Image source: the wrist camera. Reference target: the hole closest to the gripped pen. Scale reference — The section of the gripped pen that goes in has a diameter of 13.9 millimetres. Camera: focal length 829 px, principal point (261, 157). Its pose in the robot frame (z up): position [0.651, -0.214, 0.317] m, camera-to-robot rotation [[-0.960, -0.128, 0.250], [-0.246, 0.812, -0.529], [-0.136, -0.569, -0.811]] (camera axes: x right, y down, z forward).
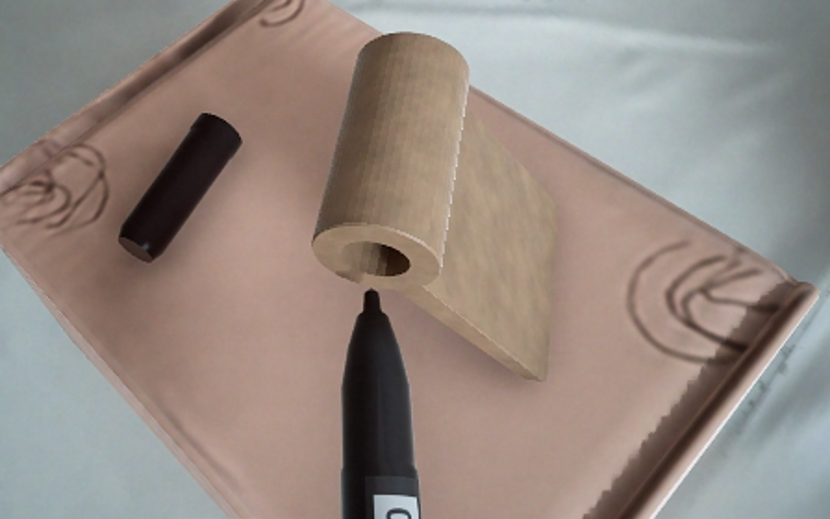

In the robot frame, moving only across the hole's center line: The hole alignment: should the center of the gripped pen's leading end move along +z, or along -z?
+z
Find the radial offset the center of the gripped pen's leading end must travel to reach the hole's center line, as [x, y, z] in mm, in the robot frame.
[-0.4, 0.0, 6.7]
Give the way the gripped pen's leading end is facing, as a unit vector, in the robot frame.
[0.21, -0.97, 0.08]
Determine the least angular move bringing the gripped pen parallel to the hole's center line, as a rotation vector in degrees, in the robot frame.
[5, 0, -12]
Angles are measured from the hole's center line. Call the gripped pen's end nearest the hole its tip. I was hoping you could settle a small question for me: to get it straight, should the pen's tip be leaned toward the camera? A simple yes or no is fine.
No
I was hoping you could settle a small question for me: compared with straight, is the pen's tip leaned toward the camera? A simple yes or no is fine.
Yes
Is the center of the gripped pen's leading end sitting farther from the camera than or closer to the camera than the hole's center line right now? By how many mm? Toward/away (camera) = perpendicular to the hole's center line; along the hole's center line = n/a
farther, 6.7 mm
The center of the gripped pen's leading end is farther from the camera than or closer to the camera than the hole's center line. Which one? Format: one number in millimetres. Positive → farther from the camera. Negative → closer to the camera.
6.7
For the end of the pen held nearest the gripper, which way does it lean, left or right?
right
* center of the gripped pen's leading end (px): (371, 287)
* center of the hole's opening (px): (375, 259)
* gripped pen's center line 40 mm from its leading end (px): (379, 484)
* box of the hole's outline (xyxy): [340, 241, 410, 276]
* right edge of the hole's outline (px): (410, 267)
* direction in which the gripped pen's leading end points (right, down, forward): [0.03, -0.86, 0.50]
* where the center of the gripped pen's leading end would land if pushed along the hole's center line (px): (373, 273)
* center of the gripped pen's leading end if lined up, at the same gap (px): (372, 273)
